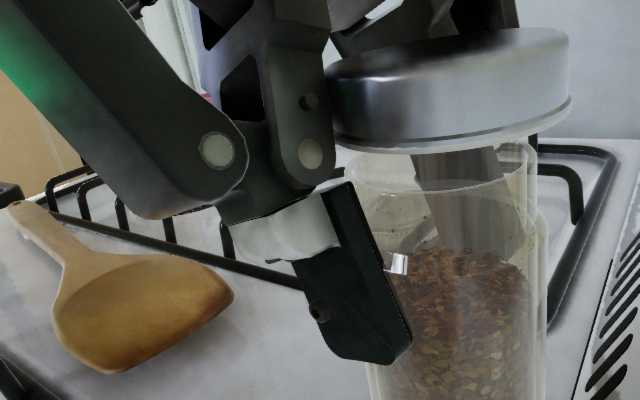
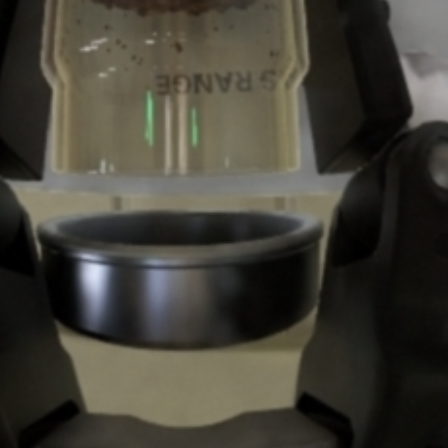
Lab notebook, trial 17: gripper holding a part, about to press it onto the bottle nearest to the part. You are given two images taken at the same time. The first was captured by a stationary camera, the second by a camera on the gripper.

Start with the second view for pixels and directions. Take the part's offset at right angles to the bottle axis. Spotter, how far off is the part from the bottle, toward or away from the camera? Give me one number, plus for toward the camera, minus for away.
-2.0 mm
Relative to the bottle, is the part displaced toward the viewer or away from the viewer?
Away from the viewer
